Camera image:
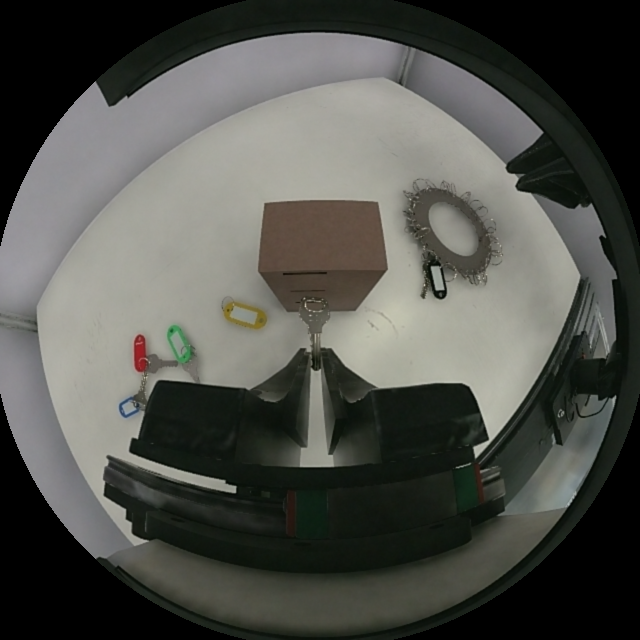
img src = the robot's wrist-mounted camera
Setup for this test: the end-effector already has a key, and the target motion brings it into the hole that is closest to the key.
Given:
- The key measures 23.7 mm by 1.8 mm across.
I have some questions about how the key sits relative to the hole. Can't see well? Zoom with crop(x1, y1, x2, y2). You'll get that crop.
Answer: crop(250, 280, 360, 390)
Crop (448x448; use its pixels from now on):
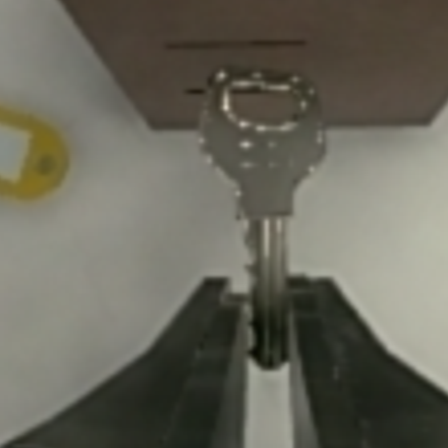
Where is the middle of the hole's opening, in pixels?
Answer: (234, 44)
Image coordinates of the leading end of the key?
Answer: (263, 70)
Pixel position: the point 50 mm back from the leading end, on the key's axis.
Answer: (267, 364)
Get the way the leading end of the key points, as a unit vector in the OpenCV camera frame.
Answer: [-0.01, -0.99, 0.15]
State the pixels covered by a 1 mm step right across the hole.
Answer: 5.7
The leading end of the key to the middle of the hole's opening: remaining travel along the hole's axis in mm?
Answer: 5.1 mm
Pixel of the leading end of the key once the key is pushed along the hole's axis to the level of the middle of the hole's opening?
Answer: (263, 42)
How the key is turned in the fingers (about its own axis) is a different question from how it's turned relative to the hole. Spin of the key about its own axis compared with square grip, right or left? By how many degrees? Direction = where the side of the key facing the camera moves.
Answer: right, 27°
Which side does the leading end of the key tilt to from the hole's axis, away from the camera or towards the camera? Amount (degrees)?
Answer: towards, 1°
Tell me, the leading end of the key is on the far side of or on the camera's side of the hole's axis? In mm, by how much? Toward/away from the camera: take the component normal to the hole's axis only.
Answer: Hard to tell from this view: somewhere between 8.0 mm to the camera's side and 3.0 mm to the far side. I'd look again from closer, or from another side.
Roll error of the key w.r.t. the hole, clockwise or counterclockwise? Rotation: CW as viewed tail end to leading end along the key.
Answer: clockwise
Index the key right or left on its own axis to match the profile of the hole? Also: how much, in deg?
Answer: left, 27°
